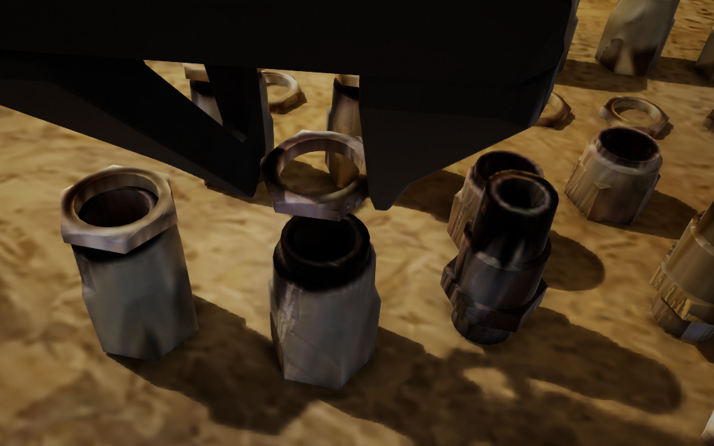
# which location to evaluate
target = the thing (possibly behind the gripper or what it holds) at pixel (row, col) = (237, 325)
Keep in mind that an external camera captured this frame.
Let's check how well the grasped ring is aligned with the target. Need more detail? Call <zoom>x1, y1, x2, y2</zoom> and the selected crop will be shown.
<zoom>230, 80, 450, 300</zoom>
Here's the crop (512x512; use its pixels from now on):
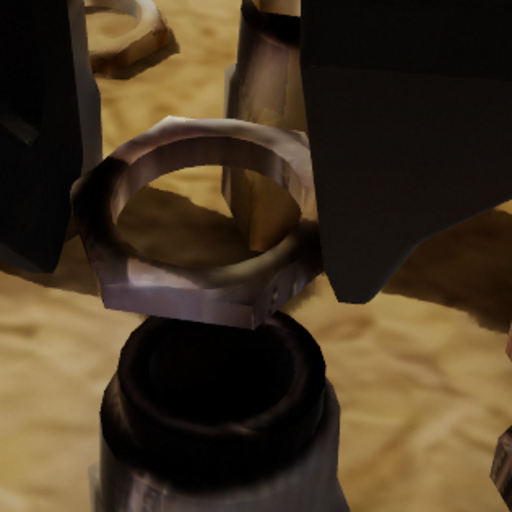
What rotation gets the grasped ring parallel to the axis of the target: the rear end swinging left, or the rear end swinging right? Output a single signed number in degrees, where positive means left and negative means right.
-4
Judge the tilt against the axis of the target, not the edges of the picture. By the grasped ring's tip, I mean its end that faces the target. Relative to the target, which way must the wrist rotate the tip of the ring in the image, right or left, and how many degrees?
Left, 4 degrees
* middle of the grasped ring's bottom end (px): [209, 228]
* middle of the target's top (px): [222, 367]
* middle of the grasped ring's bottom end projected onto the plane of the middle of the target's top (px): [208, 307]
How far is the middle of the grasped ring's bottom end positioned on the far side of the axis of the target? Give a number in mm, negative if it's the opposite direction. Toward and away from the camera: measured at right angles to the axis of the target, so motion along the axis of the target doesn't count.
9
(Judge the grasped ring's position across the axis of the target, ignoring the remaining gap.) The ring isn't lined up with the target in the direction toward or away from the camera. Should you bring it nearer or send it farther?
Nearer
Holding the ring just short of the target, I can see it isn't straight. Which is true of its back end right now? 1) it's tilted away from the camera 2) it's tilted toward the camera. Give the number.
2
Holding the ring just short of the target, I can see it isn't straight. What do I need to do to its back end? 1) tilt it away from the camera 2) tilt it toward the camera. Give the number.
1
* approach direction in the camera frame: [-0.06, 0.73, 0.69]
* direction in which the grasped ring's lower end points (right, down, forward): [0.01, 0.67, 0.74]
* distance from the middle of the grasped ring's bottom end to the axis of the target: 9 mm
